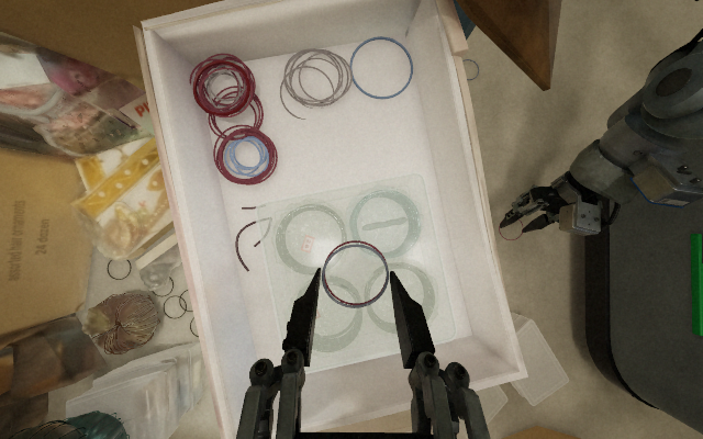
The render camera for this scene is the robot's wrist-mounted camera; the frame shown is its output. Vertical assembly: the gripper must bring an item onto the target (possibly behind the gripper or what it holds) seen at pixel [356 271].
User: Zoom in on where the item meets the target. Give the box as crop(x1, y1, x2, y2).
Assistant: crop(130, 29, 540, 439)
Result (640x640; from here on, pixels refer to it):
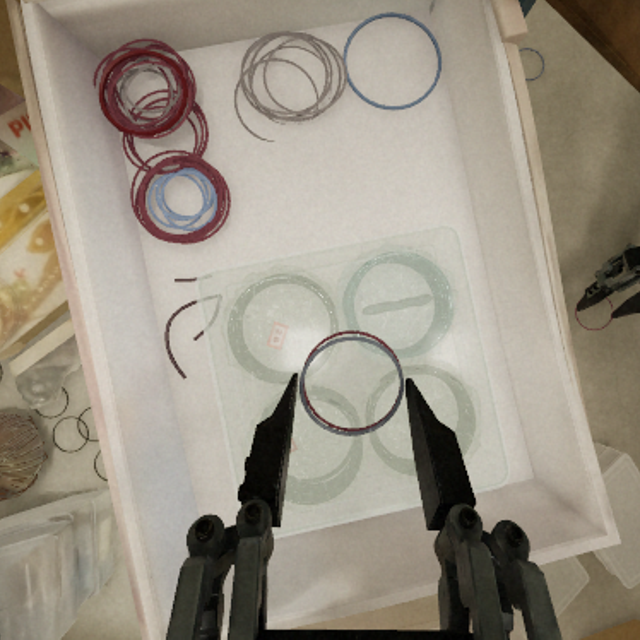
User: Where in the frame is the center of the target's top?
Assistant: (353, 379)
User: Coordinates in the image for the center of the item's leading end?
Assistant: (351, 386)
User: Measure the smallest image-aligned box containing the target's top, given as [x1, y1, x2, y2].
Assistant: [191, 219, 515, 547]
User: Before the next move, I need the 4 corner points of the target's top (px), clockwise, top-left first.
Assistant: (191, 272), (458, 219), (515, 485), (244, 547)
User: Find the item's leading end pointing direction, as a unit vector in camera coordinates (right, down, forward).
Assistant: [-0.05, -0.15, 0.99]
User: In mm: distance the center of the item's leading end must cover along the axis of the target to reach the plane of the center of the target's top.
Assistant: Hard to tell when looking along the axis: probably 14 to 34 mm. A look from the side would settle it.
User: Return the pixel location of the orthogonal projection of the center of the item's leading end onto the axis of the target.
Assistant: (355, 387)
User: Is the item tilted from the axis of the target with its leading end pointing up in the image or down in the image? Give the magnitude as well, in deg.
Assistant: up, 10.5°
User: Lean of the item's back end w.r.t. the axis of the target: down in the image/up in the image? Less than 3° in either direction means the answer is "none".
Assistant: down
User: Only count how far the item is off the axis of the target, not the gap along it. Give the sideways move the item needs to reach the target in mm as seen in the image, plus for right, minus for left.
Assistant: +1.6 mm
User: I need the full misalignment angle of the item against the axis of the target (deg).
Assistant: 10.6°
